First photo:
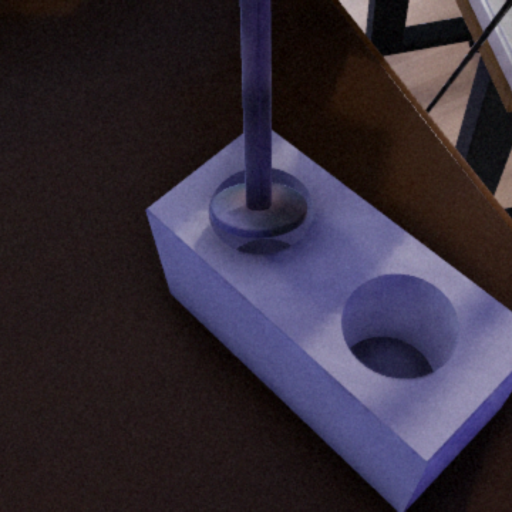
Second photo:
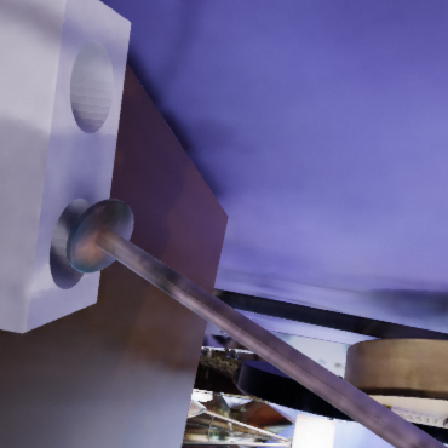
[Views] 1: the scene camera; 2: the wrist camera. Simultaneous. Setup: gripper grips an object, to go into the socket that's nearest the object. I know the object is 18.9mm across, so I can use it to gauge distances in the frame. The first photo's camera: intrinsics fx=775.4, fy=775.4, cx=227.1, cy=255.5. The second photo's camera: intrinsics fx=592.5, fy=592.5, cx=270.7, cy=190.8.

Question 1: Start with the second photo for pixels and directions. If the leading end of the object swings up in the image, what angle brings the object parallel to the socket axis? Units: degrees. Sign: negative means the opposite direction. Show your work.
Leading end at x=98, y=234
50 mm back along its center line: x=266, y=344
If it were straight, that would be at x=307, y=266
The difference has a component of 80.2 px down in the image
At about 4.82 px/mm, that's 80.2 / 4.82 = 16.6 mm
Its rear end leans asin(16.6 / 50) = 19° that way, so its leading end points up in the image
Final answer: -19
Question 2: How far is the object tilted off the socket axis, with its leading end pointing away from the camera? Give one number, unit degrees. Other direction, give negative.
+16
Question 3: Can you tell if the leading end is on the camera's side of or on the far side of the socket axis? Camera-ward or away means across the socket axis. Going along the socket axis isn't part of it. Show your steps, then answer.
The second photo: leading end at x=98, y=234, socket at x=74, y=243
The first photo: leading end at x=258, y=213, socket at x=260, y=209
Let g be the gap along the axis, d the offset away from the second photo's camera, and s the offset downward in the second photo
s ≈ -3.1 mm
In the second photo it looks 5.0 mm out along the axis: 0.89 g + 0.45 d + 0.01 s = 5.0
In the first photo it looks -0.4 mm across the axis (right is positive): -0.85 d - 0.53 s = -0.4
Solving: g = 4.4 mm, d = 2.4 mm
Final answer: Far side
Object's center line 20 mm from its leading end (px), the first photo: x=257, y=118
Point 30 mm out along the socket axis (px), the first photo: x=253, y=109
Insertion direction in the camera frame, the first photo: [0.08, 0.51, 0.86]
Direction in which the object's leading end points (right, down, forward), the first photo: [0.04, 0.83, 0.56]
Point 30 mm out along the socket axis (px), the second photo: x=197, y=263
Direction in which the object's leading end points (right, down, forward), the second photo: [-0.80, -0.41, 0.45]
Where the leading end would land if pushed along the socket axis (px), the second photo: x=81, y=231
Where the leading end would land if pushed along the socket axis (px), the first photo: x=259, y=225
